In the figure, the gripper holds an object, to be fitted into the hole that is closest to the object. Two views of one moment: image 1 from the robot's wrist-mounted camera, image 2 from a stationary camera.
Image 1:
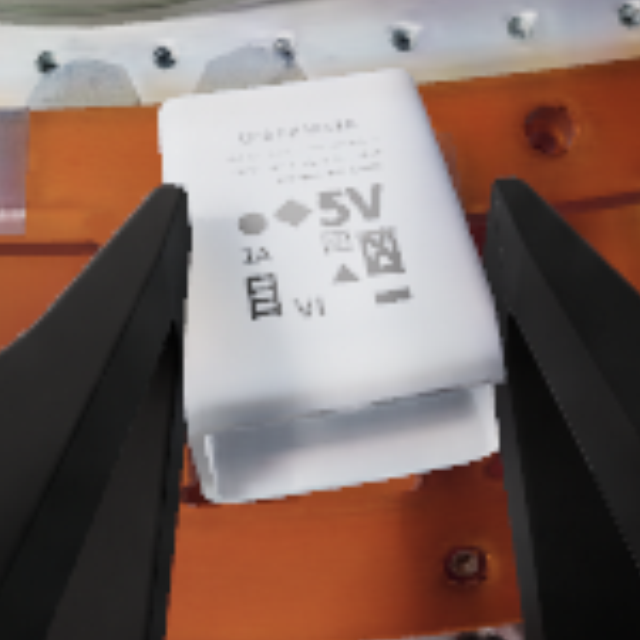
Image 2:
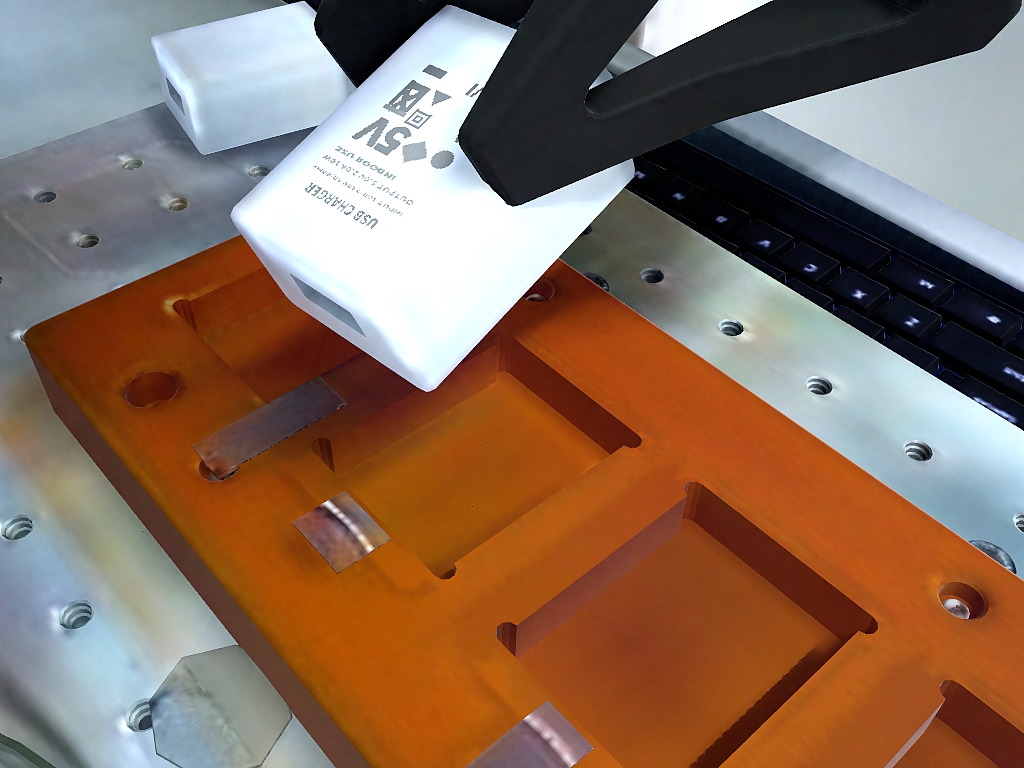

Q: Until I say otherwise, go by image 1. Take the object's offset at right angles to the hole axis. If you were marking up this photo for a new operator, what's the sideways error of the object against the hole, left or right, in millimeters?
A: Right, 4.9 mm
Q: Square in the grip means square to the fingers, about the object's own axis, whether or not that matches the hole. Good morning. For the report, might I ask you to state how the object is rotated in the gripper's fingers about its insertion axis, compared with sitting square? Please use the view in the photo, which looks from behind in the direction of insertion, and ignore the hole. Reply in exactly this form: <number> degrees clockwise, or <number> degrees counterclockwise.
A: 10 degrees counterclockwise
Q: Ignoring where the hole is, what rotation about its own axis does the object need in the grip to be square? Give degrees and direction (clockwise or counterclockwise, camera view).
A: 10° clockwise
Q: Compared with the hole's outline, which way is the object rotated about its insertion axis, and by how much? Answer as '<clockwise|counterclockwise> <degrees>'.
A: counterclockwise 6
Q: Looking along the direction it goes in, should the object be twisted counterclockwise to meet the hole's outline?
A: No.
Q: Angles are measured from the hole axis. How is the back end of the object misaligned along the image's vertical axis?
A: Tilted up
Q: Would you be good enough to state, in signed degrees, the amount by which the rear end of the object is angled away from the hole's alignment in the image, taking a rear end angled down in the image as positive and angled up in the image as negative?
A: -19°
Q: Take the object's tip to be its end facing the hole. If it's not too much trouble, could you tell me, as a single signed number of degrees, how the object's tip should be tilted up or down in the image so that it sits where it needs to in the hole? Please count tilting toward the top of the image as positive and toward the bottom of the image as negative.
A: +19°
